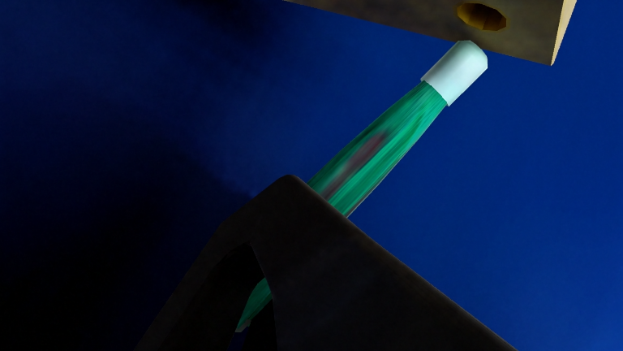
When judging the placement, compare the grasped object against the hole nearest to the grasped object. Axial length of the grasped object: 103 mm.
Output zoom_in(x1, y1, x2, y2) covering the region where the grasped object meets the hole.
zoom_in(270, 0, 540, 270)
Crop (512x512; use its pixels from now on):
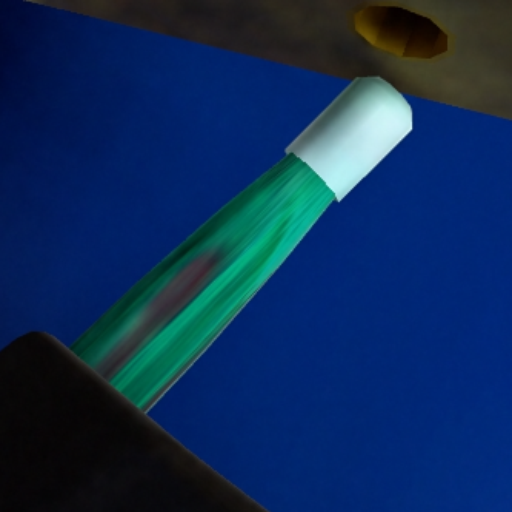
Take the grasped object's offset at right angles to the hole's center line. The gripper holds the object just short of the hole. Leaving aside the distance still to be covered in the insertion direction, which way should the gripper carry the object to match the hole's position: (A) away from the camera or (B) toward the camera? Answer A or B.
B
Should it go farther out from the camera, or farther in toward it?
Farther in toward the camera, 5.1 mm.
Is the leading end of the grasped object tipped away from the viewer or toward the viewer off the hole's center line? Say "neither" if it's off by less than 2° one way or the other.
Toward
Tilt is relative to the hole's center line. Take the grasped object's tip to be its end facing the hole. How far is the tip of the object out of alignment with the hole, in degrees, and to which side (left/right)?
24 degrees, right
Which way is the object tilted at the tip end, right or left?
Right
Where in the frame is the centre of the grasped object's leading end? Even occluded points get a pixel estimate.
[394, 92]
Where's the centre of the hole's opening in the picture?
[400, 32]
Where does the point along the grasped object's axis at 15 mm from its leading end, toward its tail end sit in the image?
[245, 241]
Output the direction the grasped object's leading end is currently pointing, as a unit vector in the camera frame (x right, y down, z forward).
[0.70, -0.70, -0.10]
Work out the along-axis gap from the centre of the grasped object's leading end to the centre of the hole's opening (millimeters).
1.9
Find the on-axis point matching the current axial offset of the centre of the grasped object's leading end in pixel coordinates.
[390, 57]
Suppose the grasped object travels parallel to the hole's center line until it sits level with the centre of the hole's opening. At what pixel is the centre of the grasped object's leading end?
[403, 69]
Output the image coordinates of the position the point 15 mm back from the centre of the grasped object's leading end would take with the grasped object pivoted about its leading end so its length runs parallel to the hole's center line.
[321, 281]
